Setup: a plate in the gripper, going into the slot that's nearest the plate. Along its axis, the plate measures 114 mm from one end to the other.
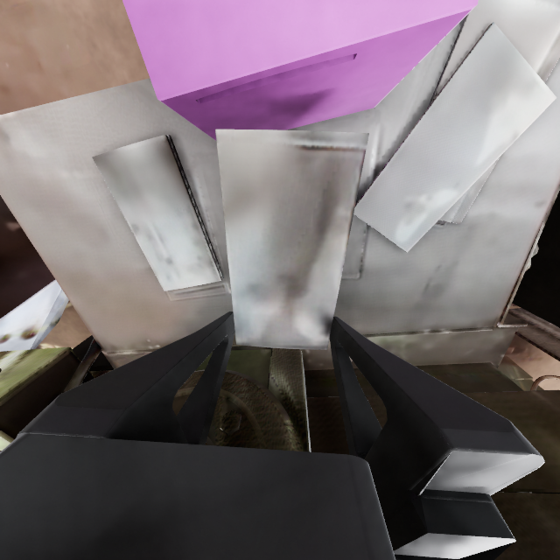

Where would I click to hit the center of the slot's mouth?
(272, 79)
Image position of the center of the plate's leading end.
(291, 131)
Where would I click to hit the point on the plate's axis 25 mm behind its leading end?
(288, 200)
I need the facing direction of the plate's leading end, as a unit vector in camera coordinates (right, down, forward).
[0.03, -0.90, -0.44]
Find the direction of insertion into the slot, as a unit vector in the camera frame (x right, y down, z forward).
[-0.19, -0.89, -0.41]
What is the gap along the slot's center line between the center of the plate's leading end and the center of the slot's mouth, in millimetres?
18.0
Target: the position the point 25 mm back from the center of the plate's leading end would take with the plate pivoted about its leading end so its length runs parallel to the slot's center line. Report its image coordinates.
(300, 199)
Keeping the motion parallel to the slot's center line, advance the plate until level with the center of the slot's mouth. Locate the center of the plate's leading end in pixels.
(283, 69)
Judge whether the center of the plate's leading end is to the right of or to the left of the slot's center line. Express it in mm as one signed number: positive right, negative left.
4.4
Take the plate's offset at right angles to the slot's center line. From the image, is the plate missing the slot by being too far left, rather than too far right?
No
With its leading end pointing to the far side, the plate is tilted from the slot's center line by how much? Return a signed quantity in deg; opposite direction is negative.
0
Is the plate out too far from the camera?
No
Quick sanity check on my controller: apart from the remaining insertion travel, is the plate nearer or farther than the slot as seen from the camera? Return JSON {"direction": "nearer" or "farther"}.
{"direction": "nearer"}
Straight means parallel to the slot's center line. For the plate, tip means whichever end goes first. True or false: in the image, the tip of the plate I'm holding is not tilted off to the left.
True
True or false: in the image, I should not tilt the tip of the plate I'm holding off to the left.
False
